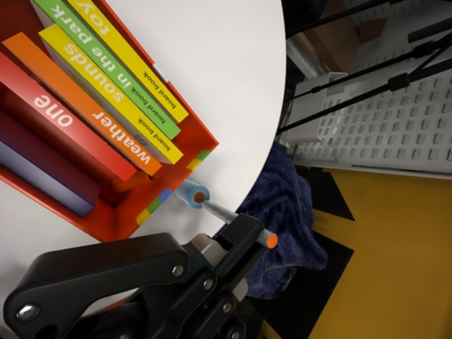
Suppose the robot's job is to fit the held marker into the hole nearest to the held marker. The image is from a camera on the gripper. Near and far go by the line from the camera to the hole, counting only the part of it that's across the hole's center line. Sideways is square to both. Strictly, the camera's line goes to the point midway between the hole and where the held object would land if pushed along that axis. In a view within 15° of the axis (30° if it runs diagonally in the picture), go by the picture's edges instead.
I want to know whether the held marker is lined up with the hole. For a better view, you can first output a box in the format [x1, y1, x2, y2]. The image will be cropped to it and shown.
[160, 150, 260, 250]
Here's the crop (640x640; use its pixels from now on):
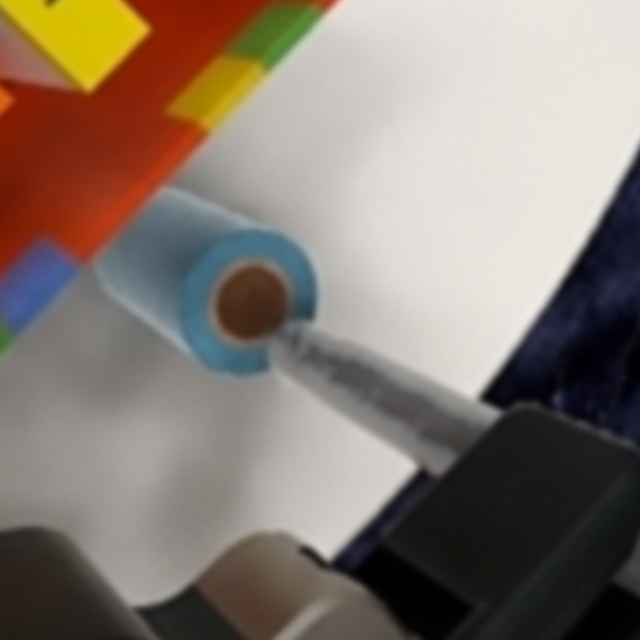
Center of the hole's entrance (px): (251, 303)
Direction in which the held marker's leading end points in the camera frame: [-0.51, -0.08, 0.86]
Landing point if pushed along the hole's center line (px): (254, 325)
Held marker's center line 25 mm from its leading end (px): (339, 373)
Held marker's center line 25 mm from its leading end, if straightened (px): (338, 376)
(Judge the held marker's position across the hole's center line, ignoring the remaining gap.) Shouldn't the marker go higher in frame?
Yes
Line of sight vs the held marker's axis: 27°
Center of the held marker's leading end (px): (268, 333)
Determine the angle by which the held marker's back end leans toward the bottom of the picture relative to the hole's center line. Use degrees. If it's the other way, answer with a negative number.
-1
